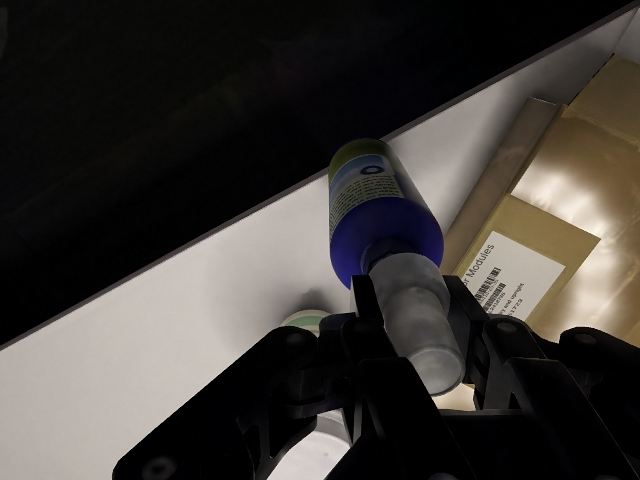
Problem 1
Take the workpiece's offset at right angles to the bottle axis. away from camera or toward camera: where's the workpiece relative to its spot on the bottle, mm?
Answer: toward camera, 2.0 mm

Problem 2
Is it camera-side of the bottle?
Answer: Yes.

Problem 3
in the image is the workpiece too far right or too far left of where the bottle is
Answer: too far right

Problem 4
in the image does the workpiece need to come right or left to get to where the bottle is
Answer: left

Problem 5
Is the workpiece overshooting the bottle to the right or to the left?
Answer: right

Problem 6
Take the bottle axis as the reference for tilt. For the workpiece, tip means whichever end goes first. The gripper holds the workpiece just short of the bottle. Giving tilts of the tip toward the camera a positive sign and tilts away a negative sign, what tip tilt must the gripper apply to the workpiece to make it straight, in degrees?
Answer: -2°

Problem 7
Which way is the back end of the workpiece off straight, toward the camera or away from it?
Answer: Away from the camera, by 2°.

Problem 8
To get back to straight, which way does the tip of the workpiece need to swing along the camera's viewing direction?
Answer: Away from the camera
